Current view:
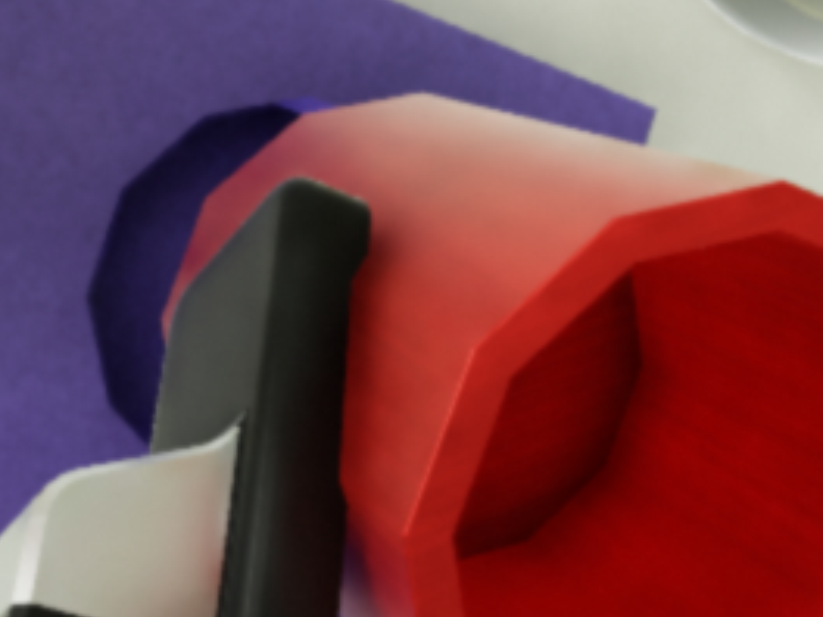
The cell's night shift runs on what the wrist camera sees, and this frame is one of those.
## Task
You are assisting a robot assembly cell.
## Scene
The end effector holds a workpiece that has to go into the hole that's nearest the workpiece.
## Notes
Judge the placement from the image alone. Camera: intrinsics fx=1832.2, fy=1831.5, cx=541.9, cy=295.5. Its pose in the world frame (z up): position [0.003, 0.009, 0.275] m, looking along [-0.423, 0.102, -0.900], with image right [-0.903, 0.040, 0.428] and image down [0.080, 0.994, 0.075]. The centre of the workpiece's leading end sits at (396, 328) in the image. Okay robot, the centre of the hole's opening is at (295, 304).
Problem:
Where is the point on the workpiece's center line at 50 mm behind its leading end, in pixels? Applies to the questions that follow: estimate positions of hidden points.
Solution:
(626, 466)

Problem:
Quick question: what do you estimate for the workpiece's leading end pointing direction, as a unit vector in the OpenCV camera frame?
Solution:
[-0.40, -0.18, 0.90]

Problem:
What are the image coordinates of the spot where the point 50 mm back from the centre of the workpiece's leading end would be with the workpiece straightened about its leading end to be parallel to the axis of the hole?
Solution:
(644, 391)

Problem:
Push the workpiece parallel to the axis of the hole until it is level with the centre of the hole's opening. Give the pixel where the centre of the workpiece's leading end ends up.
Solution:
(297, 303)

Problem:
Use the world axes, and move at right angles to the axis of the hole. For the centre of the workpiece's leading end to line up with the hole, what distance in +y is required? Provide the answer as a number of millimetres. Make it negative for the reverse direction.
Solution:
0.1

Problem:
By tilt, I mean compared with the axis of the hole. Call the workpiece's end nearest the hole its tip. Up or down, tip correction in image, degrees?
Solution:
Down 6°

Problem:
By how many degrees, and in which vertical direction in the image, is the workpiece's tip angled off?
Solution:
6° up

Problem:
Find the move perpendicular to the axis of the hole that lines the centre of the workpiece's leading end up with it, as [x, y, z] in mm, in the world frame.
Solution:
[0.2, 0.1, 0.0]

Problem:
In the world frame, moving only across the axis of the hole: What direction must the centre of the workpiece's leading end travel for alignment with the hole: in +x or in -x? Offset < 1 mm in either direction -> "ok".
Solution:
ok

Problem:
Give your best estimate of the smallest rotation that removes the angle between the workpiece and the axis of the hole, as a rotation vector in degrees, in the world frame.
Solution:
[6, -2, 0]

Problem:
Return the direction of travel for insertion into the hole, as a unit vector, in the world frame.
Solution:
[0.00, 0.00, -1.00]
